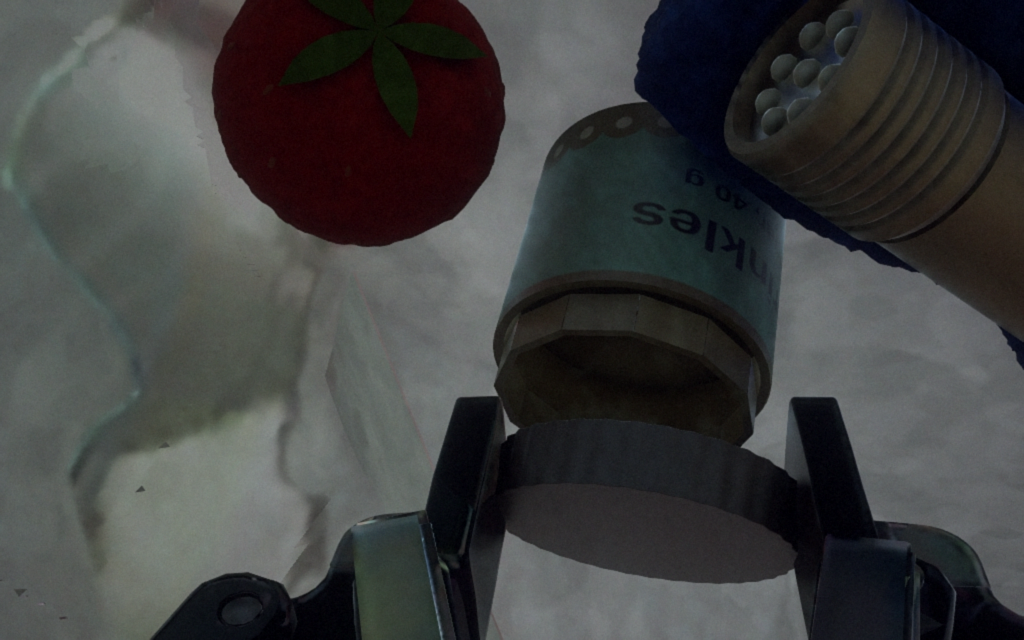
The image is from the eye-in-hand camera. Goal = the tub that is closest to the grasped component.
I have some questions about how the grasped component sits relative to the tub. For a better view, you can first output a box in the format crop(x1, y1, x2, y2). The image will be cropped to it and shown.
crop(360, 10, 990, 640)
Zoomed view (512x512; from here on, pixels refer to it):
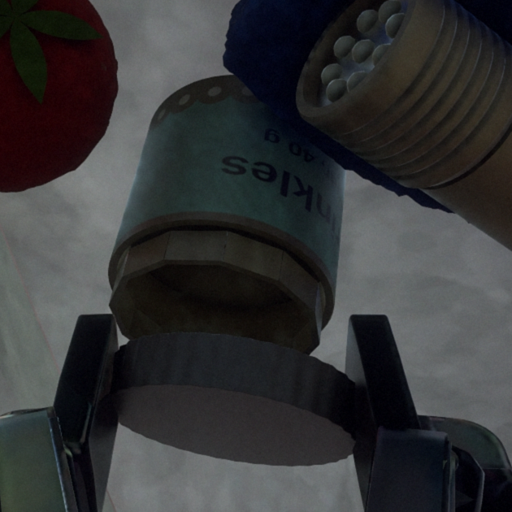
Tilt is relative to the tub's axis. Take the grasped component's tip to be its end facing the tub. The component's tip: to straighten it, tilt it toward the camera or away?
Away, by 10.3°.
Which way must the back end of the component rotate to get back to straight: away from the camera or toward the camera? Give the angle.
Toward the camera, 10.3°
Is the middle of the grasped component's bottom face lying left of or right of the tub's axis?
Right
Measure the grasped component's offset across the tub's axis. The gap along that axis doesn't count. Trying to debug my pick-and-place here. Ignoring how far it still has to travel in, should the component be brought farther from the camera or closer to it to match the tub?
Closer
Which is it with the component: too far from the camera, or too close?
Too far from the camera, 4.6 mm.
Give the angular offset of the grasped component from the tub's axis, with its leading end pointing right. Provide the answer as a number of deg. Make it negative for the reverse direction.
-1.0
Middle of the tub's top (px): (212,325)
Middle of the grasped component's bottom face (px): (233,381)
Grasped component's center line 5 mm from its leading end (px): (230,405)
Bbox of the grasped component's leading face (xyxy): [114, 331, 361, 421]
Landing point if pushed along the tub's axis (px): (240,342)
